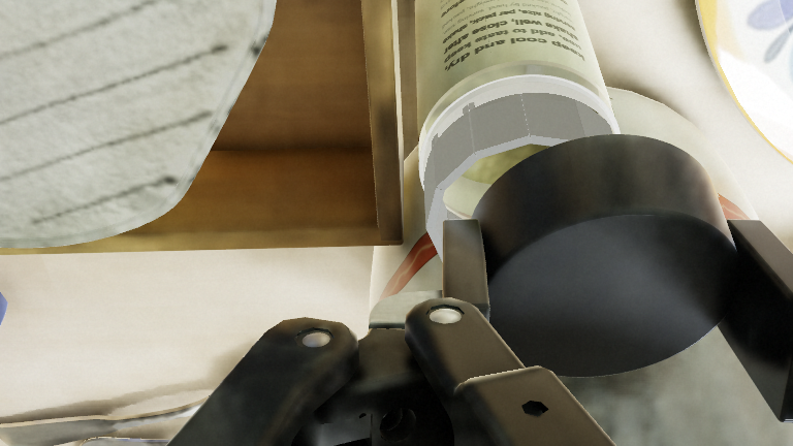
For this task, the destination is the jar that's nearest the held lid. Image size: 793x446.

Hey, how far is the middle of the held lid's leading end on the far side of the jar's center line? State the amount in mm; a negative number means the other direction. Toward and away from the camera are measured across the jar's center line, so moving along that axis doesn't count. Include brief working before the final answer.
Leading end at (589, 228), jar at (530, 221)
Gap along the axis ≈ 6.9 mm
Pushed straight on, it lands at (583, 206)
Its miss has a component of 3.8 px to the near side
Scale that way ≈ 3.54 px/mm
Offset = 3.8 / 3.54 = 1.1 mm
Answer: -1.1

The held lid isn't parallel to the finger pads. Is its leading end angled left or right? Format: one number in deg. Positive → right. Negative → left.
-2

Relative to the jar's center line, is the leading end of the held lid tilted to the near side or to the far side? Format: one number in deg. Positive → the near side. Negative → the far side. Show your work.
If it were straight, the held lid would be seen about 43° from end-on
It's seen about 47° from end-on
Its rear end leans 47 - 43 = 4° to the far side, so its leading end points to the near side
Answer: +4
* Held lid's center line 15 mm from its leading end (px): (603, 284)
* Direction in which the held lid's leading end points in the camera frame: [-0.02, -0.71, 0.70]
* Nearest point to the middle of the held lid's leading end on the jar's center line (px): (534, 242)
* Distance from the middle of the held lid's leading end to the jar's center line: 11.3 mm
